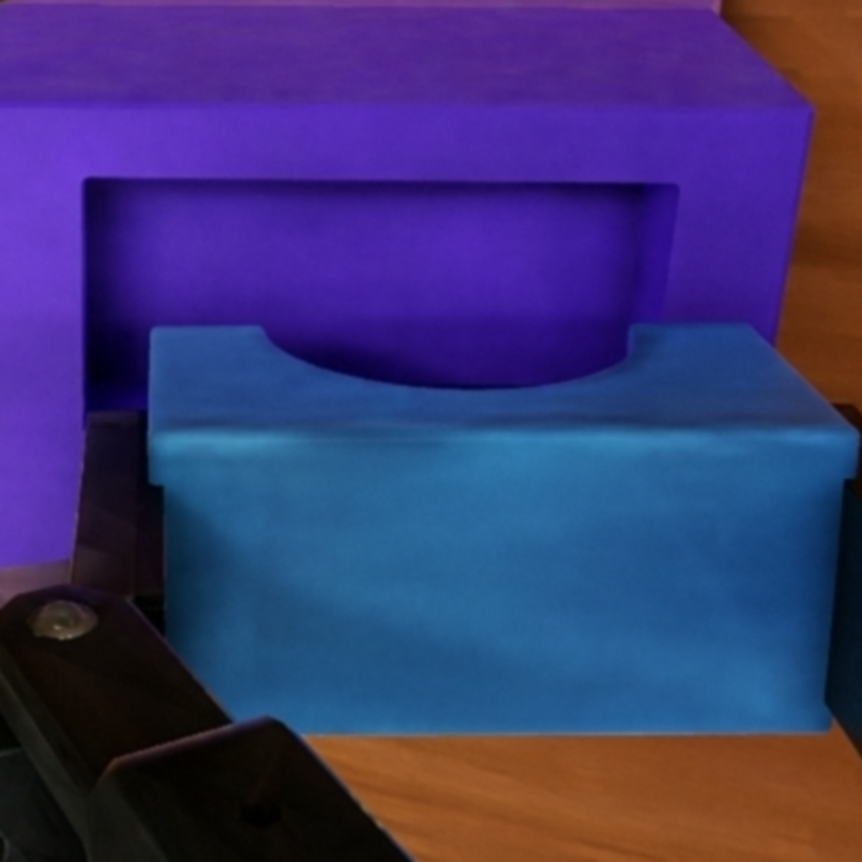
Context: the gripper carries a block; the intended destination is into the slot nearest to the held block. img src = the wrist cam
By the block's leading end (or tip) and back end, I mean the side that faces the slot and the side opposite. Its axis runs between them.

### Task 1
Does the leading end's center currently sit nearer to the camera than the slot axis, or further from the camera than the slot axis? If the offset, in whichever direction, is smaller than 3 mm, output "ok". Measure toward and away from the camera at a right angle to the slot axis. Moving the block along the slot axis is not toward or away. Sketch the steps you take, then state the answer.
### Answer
Leading end at (444, 455), slot at (372, 312)
Gap along the axis ≈ 10.9 mm
Pushed straight in, it lands at (428, 403)
Its miss has a component of 102.5 px further from the camera
Scale that way ≈ 8.18 px/mm
Offset = 102.5 / 8.18 = 12.5 mm
Final answer: further
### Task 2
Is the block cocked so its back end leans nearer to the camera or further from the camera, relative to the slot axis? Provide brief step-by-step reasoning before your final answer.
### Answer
Leading end at (444, 455)
20 mm back along its center line: (478, 541)
If it were straight, that would be at (479, 569)
The difference has a component of 25.7 px nearer to the camera
At about 9.07 px/mm, that's 25.7 / 9.07 = 2.8 mm
Its back end leans asin(2.8 / 20) = 8° that way, so its leading end points further from the camera
Final answer: nearer
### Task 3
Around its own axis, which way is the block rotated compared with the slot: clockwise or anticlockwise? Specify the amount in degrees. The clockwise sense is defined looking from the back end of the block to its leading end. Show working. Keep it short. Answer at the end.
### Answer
Across its leading end, its midline runs from (151, 457) to (739, 453)
Matched to the slot, that would run from (151, 451) to (739, 459)
So it's rolled about 1° anticlockwise
Final answer: 1° anticlockwise
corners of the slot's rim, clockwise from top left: (80, 177), (681, 181), (645, 438), (82, 434)
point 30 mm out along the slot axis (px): (412, 461)
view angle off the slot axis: 28°
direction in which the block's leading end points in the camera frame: [0.01, -0.25, 0.97]
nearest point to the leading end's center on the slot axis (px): (385, 360)
